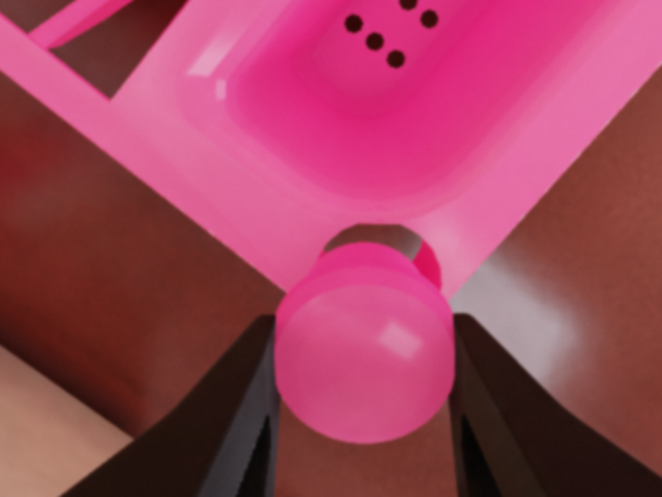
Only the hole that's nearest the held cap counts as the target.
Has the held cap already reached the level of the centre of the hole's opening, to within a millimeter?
No
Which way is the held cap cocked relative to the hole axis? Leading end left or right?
Right
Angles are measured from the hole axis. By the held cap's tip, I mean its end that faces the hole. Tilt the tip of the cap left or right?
Left
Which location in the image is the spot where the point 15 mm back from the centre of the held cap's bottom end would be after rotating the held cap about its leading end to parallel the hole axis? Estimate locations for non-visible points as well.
(366, 338)
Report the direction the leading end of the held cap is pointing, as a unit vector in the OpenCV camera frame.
[0.01, -0.27, 0.96]
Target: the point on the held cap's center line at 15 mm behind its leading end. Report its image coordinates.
(364, 347)
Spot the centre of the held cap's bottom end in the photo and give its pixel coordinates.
(363, 299)
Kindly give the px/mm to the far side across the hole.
5.1
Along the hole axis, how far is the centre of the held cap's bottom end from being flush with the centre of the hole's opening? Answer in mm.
8.7 mm
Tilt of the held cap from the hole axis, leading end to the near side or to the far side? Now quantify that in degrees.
Near side, 6°
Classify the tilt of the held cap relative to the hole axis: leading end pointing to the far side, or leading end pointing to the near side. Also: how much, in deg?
Near side, 6°
